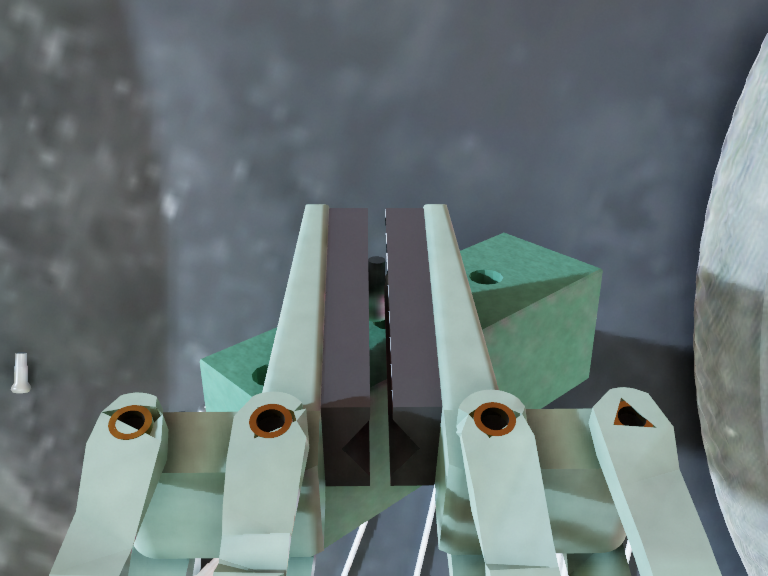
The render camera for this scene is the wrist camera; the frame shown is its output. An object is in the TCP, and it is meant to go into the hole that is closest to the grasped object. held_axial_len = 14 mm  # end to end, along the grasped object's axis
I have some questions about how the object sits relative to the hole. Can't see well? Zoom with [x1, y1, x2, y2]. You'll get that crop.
[290, 240, 430, 380]
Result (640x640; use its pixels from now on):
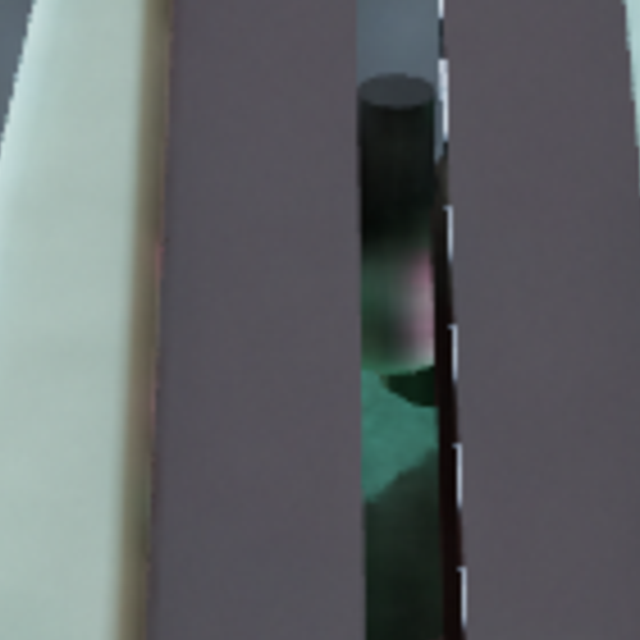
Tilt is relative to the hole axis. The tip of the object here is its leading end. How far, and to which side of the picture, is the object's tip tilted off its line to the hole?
2° to the left
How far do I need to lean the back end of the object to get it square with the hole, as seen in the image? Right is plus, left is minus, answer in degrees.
-2°
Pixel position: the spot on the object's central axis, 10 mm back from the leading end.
(394, 160)
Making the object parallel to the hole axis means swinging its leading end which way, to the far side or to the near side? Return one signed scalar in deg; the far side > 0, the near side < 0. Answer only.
0
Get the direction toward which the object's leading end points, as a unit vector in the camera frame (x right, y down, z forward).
[-0.03, 0.89, 0.46]
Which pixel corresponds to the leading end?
(389, 350)
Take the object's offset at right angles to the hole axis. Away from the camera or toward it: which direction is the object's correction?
Away from the camera.
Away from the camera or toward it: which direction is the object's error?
Toward the camera.
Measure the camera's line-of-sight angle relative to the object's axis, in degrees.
60 degrees
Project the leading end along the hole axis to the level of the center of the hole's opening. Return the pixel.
(390, 421)
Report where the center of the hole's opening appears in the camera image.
(460, 368)
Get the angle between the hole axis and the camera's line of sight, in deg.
61 degrees
